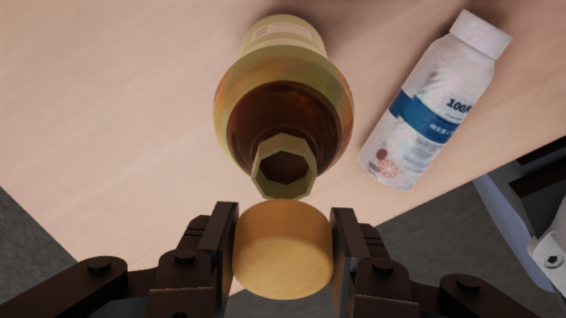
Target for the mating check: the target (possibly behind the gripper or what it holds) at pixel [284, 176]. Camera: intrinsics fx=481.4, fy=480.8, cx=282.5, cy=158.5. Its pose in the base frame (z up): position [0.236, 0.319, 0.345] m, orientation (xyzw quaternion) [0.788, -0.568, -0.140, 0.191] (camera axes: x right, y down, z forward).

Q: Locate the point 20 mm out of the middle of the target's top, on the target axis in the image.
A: (284, 204)
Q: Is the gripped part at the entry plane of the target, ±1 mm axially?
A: No
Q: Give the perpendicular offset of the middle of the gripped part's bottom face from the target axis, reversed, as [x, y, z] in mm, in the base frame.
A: [0.2, -0.3, 0.0]
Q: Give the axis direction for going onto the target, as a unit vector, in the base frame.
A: [0.00, 0.00, -1.00]
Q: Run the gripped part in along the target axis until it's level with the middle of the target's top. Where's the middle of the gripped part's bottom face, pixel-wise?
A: (283, 176)
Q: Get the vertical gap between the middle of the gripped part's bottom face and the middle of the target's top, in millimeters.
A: 35.3
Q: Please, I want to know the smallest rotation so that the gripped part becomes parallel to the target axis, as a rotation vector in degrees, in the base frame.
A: [-3, 12, 0]
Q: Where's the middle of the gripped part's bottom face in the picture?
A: (283, 230)
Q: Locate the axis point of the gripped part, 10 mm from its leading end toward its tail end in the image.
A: (282, 255)
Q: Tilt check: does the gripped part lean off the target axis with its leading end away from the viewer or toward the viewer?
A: Toward
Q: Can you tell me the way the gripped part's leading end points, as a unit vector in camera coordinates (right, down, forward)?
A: [0.02, -0.64, 0.76]
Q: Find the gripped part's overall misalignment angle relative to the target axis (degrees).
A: 13
